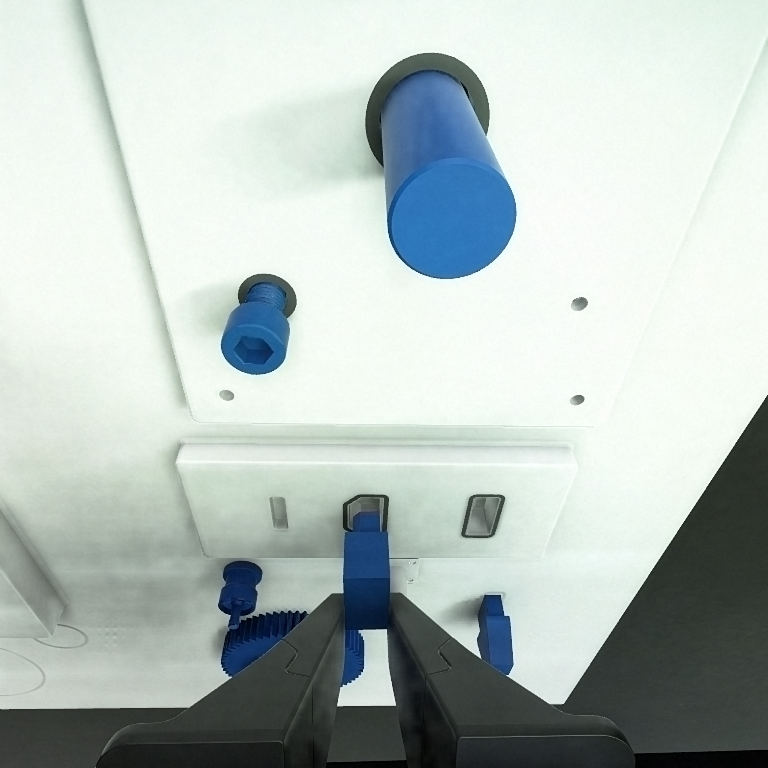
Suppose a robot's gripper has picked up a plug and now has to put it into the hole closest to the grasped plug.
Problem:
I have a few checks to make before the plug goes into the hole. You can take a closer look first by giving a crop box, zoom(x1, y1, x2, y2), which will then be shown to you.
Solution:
zoom(260, 450, 470, 660)
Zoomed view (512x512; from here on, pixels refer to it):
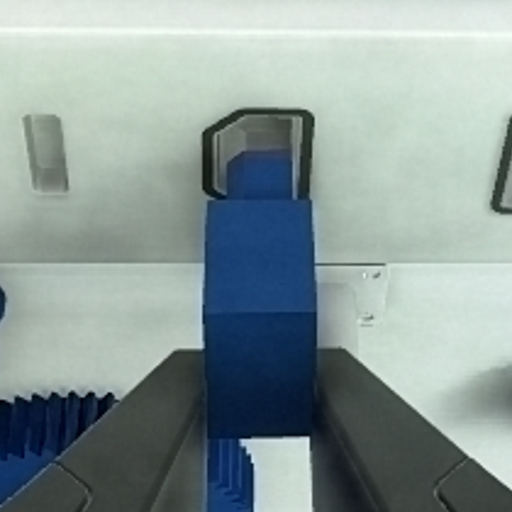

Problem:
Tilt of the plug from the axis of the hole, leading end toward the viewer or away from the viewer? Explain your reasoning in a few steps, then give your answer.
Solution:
If it were straight, the plug would be seen about 56° from end-on
It's seen about 46° from end-on
Its back end leans 56 - 46 = 10° toward the viewer, so its leading end points away from the viewer
So: away

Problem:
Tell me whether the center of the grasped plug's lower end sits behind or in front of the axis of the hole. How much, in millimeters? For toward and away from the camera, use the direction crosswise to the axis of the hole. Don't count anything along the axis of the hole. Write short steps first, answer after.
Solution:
Leading end at (259, 198), hole at (258, 164)
Gap along the axis ≈ 6.4 mm
Pushed straight in, it lands at (259, 156)
Its miss has a component of 8.0 px toward the viewer
Scale that way ≈ 4.63 px/mm
Offset = 8.0 / 4.63 = 1.7 mm
So: in front, 1.7 mm

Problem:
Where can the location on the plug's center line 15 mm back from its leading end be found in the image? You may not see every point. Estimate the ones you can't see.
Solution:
(259, 295)

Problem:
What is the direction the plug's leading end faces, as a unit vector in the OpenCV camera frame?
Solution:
[-0.03, -0.52, 0.85]

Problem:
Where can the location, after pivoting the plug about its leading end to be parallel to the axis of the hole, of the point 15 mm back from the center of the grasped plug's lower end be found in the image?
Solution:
(259, 308)
